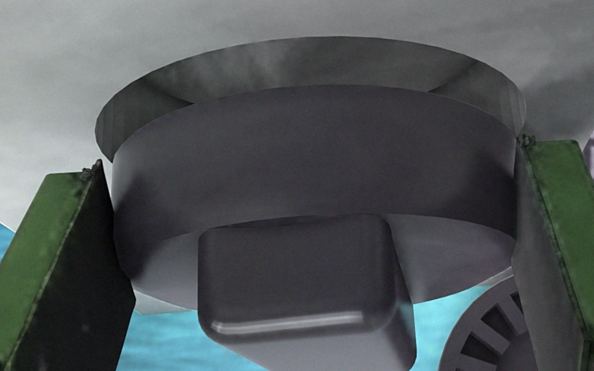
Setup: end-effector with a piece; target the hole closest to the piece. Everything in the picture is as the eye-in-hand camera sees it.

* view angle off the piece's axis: 70°
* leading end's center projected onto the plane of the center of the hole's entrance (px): (318, 156)
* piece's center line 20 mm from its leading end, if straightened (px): (326, 294)

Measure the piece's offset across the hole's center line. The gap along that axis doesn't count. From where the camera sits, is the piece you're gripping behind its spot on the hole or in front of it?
Behind

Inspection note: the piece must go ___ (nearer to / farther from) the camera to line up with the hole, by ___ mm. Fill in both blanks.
Nearer to, 7 mm
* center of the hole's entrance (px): (315, 139)
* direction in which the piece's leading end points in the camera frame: [-0.07, -0.92, 0.37]
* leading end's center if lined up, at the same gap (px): (316, 151)
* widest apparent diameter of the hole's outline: 431 px
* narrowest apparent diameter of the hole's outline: 167 px
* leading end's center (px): (318, 168)

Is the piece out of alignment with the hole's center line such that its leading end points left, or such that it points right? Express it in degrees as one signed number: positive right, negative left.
1

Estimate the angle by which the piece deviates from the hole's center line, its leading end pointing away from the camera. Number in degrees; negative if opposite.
-1
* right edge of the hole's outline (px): (522, 127)
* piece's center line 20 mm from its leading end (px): (324, 294)
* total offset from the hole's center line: 7 mm
